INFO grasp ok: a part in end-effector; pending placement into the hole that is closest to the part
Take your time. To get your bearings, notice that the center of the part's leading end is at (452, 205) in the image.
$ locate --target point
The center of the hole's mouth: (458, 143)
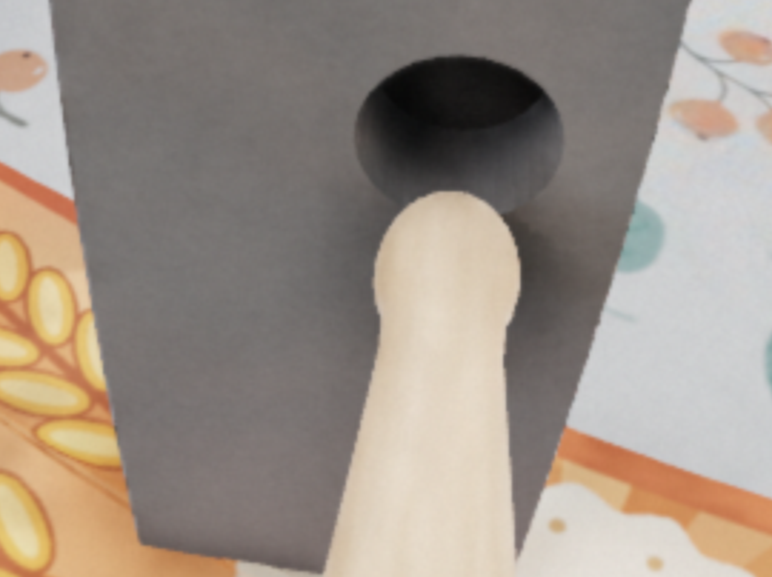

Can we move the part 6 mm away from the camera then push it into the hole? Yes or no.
No. That move goes the wrong way. Swing the part's rear end 8° towards the camera, pivoting on its leading end. Shift the part 6 mm towards the camera. Then slide it straight in.
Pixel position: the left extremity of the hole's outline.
(353, 137)
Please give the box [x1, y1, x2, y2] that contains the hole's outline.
[353, 55, 564, 220]
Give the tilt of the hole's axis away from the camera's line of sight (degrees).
38
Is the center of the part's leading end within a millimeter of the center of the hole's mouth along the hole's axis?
yes
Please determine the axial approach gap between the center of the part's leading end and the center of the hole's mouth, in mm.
1
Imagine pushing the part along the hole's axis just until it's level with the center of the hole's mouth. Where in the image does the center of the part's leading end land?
(453, 197)
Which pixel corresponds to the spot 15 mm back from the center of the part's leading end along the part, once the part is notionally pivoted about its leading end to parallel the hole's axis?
(444, 345)
